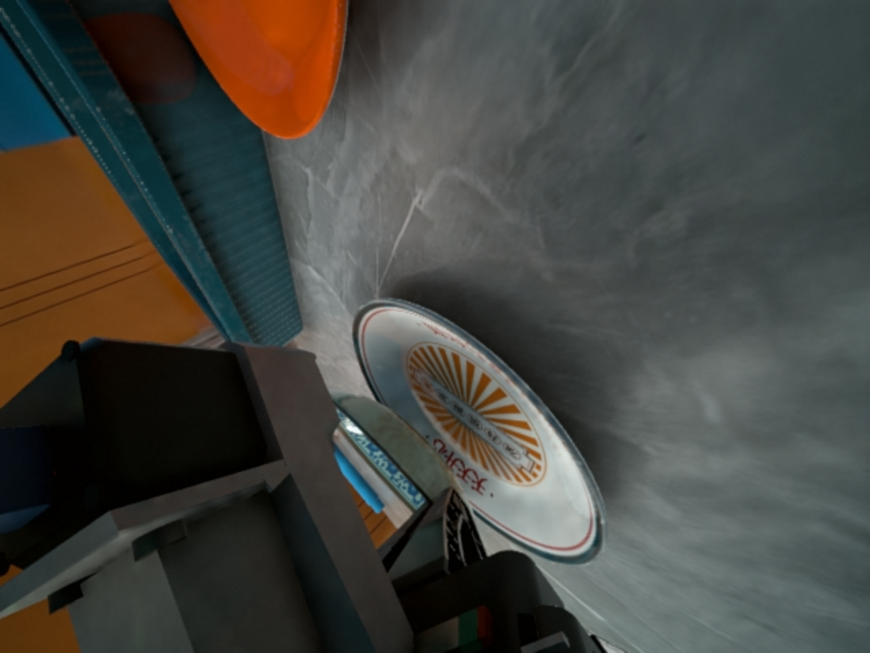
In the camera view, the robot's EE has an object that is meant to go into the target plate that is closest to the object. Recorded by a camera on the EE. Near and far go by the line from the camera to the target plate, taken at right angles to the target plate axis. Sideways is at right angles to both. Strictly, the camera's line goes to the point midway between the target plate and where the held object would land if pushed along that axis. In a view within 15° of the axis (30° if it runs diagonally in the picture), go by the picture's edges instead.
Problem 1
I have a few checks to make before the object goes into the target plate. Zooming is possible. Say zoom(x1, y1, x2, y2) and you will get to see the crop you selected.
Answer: zoom(210, 160, 690, 640)
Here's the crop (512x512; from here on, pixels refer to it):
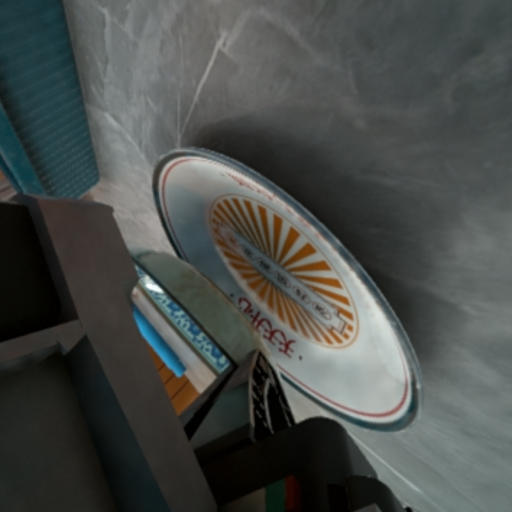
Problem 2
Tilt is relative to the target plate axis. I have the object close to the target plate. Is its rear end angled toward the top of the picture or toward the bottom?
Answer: Bottom
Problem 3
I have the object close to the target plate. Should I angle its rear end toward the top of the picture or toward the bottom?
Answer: Top
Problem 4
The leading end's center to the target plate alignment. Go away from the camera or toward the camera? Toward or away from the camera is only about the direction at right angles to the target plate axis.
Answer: Toward
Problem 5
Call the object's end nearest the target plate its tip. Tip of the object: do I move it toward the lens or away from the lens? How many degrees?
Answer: Away from the lens, 5°
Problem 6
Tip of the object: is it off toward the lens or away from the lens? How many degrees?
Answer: Toward the lens, 5°
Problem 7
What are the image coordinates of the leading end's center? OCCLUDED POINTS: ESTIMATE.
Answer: (220, 306)
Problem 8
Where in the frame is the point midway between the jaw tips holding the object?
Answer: (256, 364)
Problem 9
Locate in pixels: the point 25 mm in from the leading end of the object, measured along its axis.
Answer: (190, 339)
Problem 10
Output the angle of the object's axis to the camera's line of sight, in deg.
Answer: 80°
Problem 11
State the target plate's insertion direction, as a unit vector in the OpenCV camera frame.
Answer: [0.69, -0.52, 0.51]
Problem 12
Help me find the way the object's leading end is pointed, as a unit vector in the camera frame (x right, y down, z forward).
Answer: [0.67, -0.60, 0.45]
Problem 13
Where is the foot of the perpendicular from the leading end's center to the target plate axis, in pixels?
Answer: (241, 305)
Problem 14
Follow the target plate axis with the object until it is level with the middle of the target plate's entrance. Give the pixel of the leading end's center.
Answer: (231, 295)
